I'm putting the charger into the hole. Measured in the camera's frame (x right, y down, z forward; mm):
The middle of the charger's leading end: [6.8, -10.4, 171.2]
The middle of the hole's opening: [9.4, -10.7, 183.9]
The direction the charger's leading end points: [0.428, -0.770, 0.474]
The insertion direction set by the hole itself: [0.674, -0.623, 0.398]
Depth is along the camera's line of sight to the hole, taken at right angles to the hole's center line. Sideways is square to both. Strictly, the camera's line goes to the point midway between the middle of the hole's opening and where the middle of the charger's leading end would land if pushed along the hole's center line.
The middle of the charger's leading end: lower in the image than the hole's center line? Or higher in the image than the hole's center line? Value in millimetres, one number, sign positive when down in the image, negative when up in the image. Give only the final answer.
-1.7
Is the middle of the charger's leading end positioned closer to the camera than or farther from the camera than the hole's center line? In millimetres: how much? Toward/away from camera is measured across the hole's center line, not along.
10.8 mm closer
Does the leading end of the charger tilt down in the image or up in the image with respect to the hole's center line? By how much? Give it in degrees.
15.9 degrees up
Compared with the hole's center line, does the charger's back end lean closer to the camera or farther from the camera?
closer
